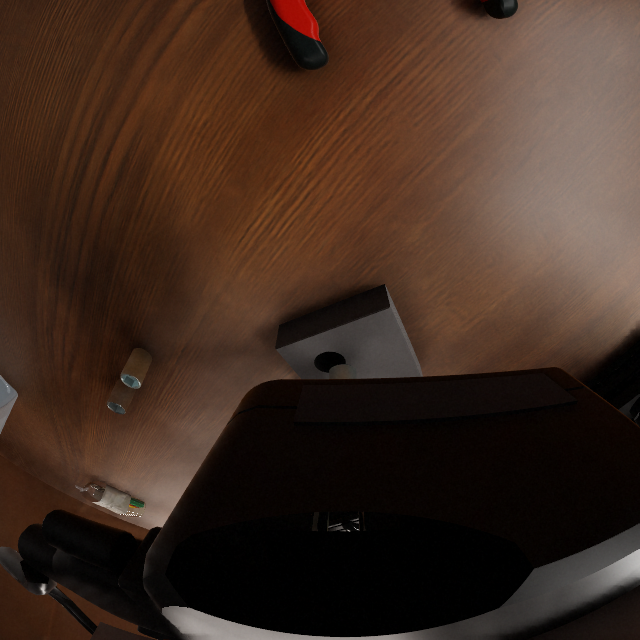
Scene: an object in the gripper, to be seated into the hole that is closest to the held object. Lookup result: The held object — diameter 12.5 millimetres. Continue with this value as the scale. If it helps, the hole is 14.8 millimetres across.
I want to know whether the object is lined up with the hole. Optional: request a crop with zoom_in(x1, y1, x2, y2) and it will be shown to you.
zoom_in(290, 320, 390, 420)
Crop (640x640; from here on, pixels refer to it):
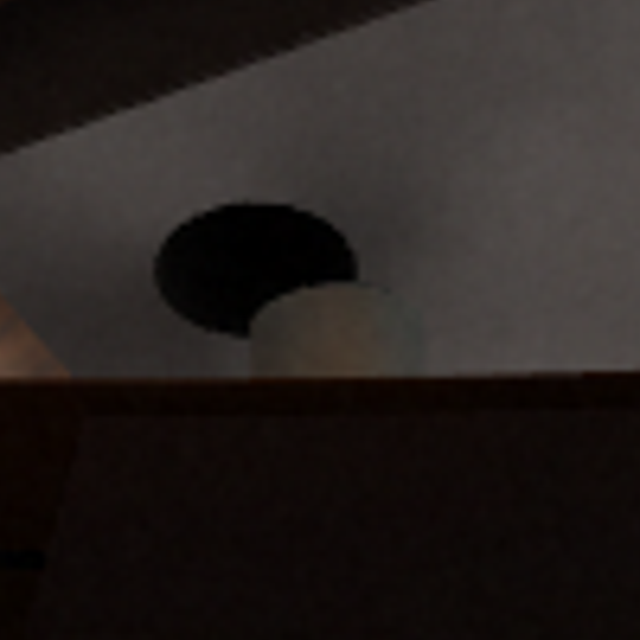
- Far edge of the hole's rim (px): x=258, y=338
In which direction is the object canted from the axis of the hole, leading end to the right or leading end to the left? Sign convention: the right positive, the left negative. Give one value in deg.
0
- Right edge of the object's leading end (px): x=425, y=321
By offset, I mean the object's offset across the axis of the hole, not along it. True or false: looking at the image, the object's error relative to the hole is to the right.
True
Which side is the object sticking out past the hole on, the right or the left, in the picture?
right
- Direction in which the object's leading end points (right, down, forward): [0.02, -0.78, 0.63]
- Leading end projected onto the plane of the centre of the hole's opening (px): x=336, y=270
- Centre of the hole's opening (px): x=255, y=272
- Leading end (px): x=338, y=322
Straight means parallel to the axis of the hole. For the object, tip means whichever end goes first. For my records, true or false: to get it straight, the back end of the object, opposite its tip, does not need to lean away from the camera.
True
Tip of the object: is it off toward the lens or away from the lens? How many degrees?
Toward the lens, 11°
